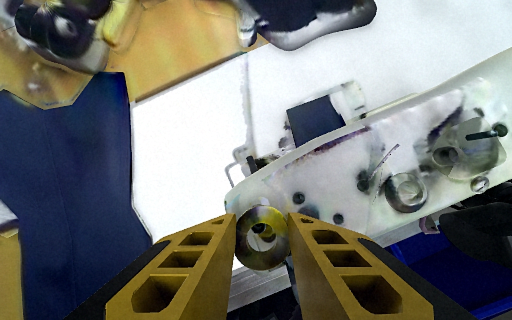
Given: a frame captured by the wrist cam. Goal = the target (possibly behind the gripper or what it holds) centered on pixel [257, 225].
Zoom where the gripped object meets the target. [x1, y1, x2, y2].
[210, 170, 310, 270]
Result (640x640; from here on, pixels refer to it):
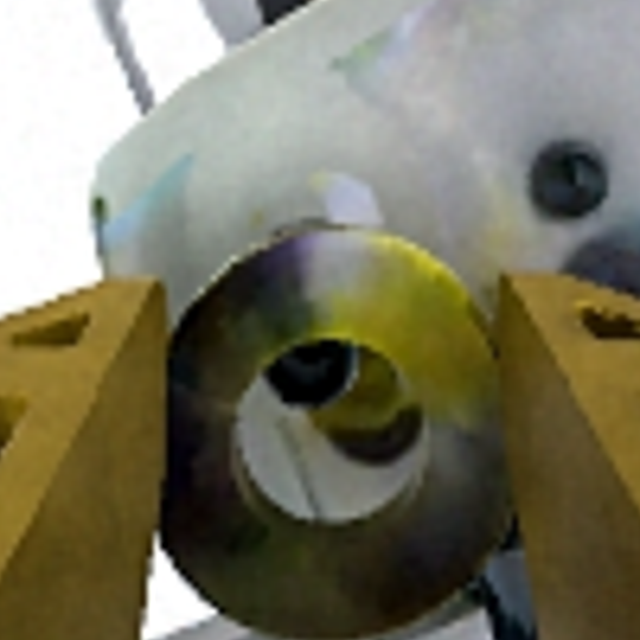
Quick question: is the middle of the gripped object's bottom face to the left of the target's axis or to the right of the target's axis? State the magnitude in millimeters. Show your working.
Leading end at (326, 418), target at (306, 357)
Gap along the axis ≈ 9.3 mm
Pushed straight on, it lands at (327, 382)
Its miss has a component of 22.4 px to the right
Scale that way ≈ 9.45 px/mm
Offset = 22.4 / 9.45 = 2.4 mm
Answer: 2.4 mm right
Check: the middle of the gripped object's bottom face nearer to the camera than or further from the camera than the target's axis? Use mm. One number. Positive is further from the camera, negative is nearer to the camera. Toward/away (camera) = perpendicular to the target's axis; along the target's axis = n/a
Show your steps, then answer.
Leading end at (326, 418), target at (306, 357)
Gap along the axis ≈ 9.3 mm
Pushed straight on, it lands at (327, 382)
Its miss has a component of 24.3 px further from the camera
Scale that way ≈ 9.74 px/mm
Offset = 24.3 / 9.74 = 2.5 mm
Answer: 2.5
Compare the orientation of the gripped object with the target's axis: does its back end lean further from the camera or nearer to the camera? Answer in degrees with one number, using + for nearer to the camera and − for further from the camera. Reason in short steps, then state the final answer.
Leading end at (326, 418)
10 mm back along its center line: (326, 463)
If it were straight, that would be at (325, 466)
The difference has a component of 3.3 px nearer to the camera
At about 12.09 px/mm, that's 3.3 / 12.09 = 0.3 mm
Its back end leans asin(0.3 / 10) = 2° that way, so its leading end points further from the camera
Answer: 2
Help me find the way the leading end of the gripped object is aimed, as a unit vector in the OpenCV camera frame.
[0.04, 0.11, 0.99]
